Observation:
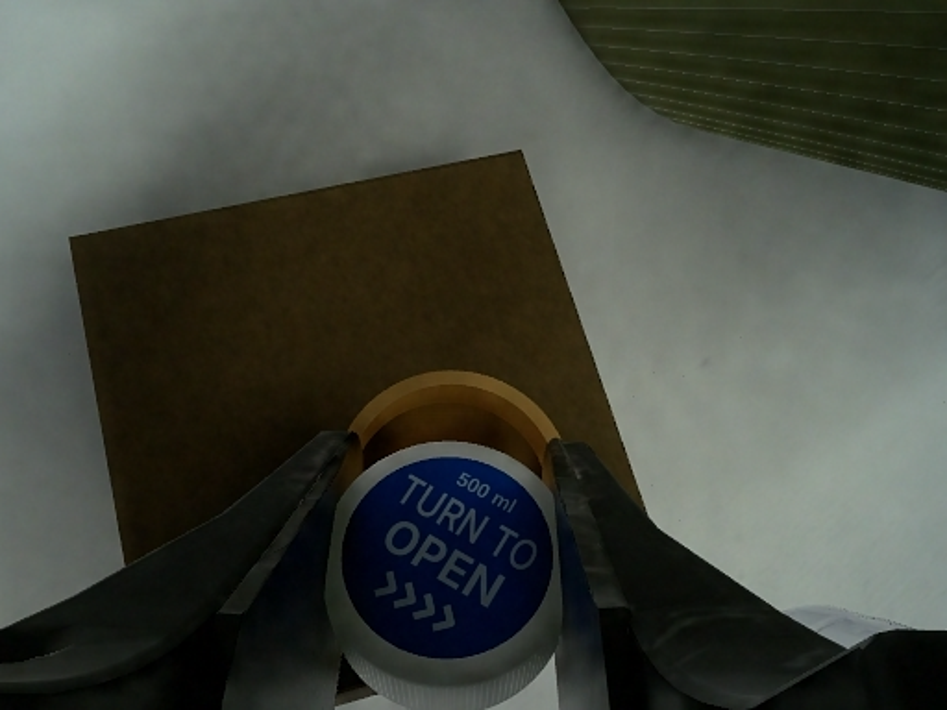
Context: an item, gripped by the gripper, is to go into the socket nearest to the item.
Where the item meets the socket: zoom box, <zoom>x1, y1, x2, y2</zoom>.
<zoom>170, 230, 650, 710</zoom>
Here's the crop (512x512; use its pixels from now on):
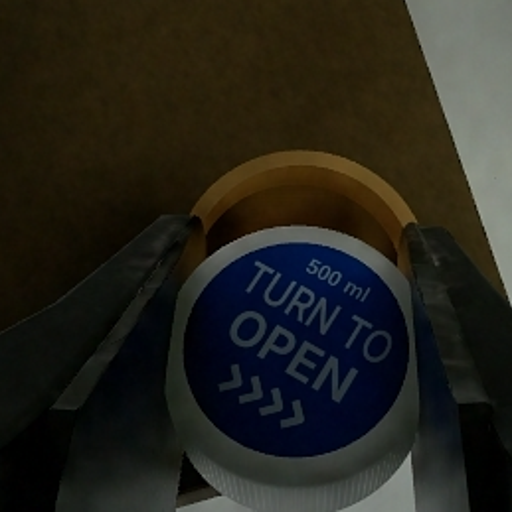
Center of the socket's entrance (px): [303, 270]
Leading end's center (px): [298, 387]
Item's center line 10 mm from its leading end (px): [296, 359]
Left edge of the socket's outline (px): [190, 267]
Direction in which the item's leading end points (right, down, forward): [0.00, 0.51, 0.86]
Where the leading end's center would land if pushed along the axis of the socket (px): [287, 409]
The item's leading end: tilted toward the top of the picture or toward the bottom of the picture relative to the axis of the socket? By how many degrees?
Down, 9°
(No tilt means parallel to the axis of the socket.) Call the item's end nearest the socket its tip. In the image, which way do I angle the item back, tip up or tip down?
Tip up
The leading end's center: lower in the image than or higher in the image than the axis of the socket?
Lower
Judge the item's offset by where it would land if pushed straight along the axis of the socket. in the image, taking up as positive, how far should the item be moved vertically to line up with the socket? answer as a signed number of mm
+20 mm
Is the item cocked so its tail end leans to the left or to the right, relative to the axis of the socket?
Left
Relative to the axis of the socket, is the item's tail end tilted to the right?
No
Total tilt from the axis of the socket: 11°
